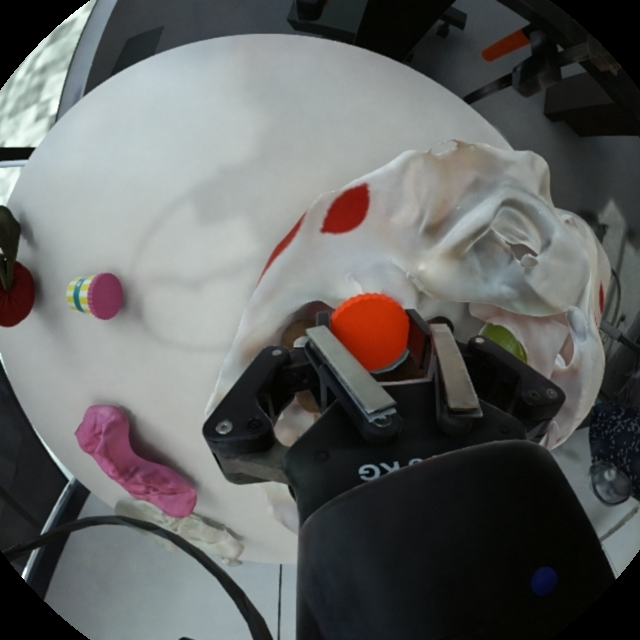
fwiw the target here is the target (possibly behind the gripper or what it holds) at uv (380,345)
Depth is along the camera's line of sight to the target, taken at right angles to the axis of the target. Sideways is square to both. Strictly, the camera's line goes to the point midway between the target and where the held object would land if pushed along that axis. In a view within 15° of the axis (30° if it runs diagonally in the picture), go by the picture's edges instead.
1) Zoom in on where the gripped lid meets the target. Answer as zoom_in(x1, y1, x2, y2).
zoom_in(250, 210, 450, 410)
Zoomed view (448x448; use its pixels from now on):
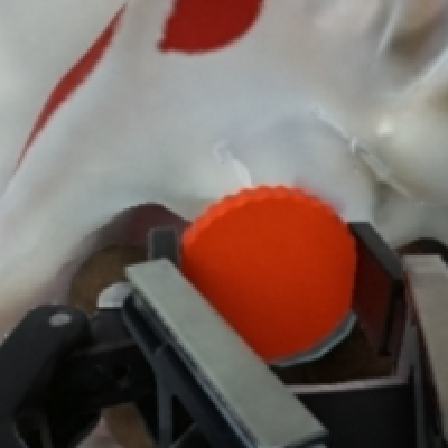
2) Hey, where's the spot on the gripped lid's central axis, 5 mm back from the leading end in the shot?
(268, 280)
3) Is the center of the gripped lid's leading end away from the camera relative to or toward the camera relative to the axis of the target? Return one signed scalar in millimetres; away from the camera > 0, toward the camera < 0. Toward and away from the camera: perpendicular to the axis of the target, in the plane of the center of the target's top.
-16.1
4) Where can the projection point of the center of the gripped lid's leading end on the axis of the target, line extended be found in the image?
(294, 310)
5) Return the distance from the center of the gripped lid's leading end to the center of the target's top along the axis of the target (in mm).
4.2
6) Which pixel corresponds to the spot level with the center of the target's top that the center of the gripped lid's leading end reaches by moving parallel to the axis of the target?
(262, 264)
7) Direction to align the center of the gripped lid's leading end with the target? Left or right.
right
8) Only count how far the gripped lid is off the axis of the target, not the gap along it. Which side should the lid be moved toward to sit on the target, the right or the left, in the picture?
right
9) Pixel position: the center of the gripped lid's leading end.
(264, 271)
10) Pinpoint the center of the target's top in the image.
(291, 303)
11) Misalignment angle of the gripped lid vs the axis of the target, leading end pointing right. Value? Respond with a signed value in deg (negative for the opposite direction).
+1
